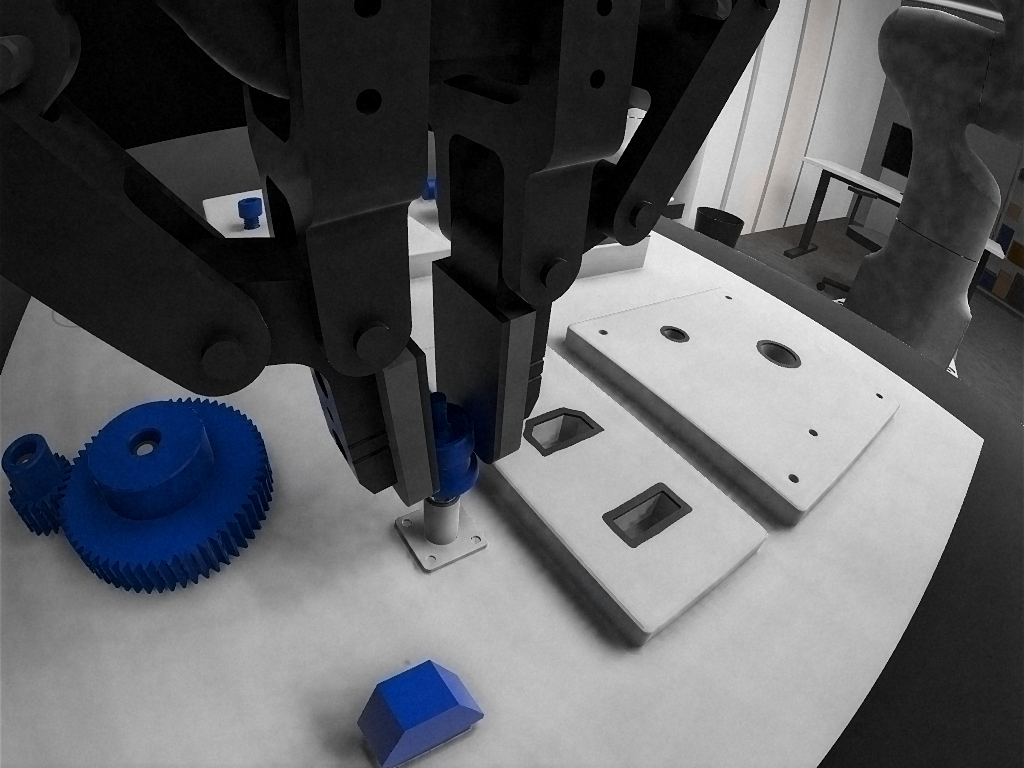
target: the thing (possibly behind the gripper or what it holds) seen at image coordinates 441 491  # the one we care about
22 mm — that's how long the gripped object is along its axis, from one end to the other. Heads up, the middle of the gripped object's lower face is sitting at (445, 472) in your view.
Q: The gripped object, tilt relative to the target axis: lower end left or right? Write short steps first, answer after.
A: Lower end at (445, 472)
20 mm back along its center line: (437, 405)
If it were straight, that would be at (448, 400)
The difference has a component of 10.8 px left
At about 5.27 px/mm, that's 10.8 / 5.27 = 2.0 mm
Its tail end leans asin(2.0 / 20) = 6° that way, so its lower end points right
Answer: Right
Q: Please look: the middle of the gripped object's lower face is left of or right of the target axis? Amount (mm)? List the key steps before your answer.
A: Lower end at (445, 472), target at (441, 491)
Gap along the axis ≈ 6.1 mm
Pushed straight on, it lands at (444, 491)
Its miss has a component of 2.6 px right
Scale that way ≈ 4.47 px/mm
Offset = 2.6 / 4.47 = 0.6 mm
Answer: Right, 0.6 mm
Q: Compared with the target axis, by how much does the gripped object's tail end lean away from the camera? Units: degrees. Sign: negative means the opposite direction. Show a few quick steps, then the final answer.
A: If it were straight, the gripped object would be seen about 44° from end-on
It's seen about 39° from end-on
Its tail end leans 44 - 39 = 5° towards the camera, so its lower end points away from the camera
Answer: -5
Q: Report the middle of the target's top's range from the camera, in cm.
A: 11.7 cm
